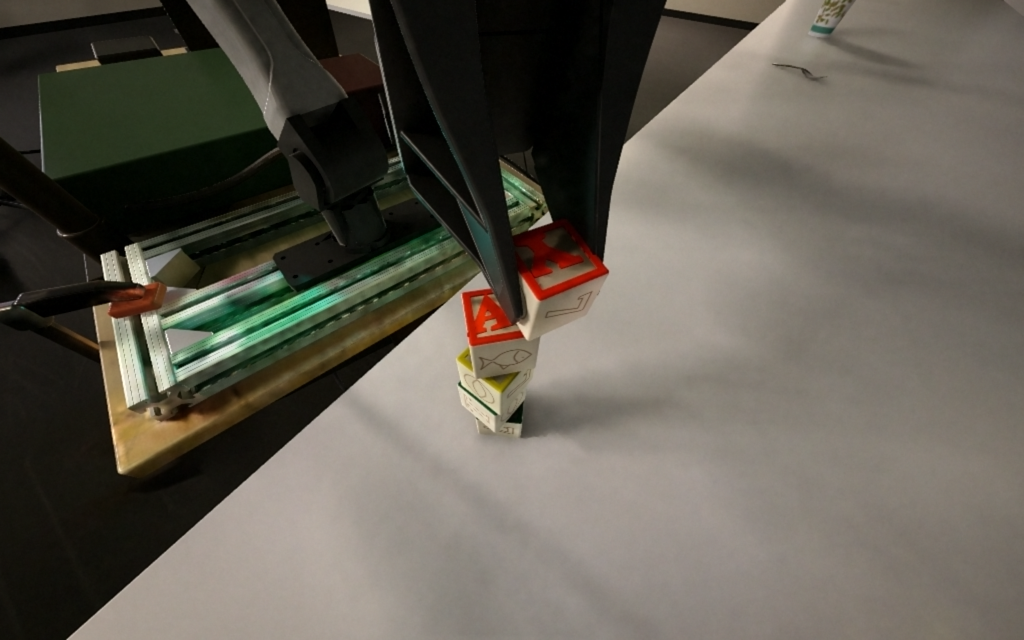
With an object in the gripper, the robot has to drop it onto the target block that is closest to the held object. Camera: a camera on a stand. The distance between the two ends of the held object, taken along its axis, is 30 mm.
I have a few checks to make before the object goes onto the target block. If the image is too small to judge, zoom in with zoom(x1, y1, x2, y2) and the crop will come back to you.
zoom(420, 170, 700, 450)
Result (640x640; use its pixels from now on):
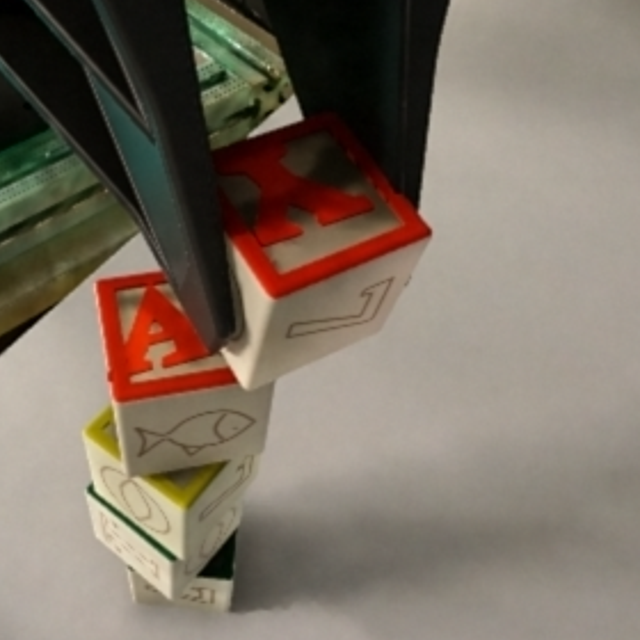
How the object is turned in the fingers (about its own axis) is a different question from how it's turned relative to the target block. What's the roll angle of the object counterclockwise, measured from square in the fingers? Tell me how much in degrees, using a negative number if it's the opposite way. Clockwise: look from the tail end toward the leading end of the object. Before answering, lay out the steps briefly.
Across its leading end, its midline runs from [205, 329] to [340, 274]
Square in the fingers, that would run from [201, 321] to [344, 281]
So it's rolled about 7° counterclockwise
Answer: 7
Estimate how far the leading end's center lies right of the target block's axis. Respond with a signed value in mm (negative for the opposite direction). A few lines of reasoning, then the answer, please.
Leading end at [275, 301], target block at [181, 324]
Gap along the axis ≈ 2.0 mm
Pushed straight on, it lands at [274, 308]
Its miss has a component of 91.7 px right
Scale that way ≈ 5.22 px/mm
Offset = 91.7 / 5.22 = 17.6 mm
Answer: 17.6
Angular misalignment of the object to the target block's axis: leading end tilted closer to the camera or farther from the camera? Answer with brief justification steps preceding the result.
If it were straight, the object would be seen about 41° from end-on
It's seen about 35° from end-on
Its tail end leans 41 - 35 = 6° closer to the camera, so its leading end points farther from the camera
Answer: farther
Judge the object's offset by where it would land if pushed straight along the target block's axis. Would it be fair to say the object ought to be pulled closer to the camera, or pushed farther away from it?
pulled
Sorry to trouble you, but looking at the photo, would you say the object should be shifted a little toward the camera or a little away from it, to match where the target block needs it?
toward
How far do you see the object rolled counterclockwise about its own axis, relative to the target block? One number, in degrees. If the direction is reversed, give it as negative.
16
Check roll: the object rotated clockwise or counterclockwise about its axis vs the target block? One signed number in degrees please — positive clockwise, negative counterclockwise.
-16
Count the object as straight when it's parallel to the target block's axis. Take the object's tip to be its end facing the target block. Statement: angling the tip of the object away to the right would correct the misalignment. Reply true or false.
true
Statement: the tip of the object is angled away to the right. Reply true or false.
false
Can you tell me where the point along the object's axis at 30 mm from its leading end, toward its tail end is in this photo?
[304, 194]
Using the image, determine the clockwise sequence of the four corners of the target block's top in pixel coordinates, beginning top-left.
[91, 276], [240, 256], [279, 376], [110, 403]
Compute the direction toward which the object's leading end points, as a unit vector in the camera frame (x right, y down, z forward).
[-0.08, 0.51, 0.86]
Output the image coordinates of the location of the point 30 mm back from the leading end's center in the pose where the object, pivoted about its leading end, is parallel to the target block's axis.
[293, 179]
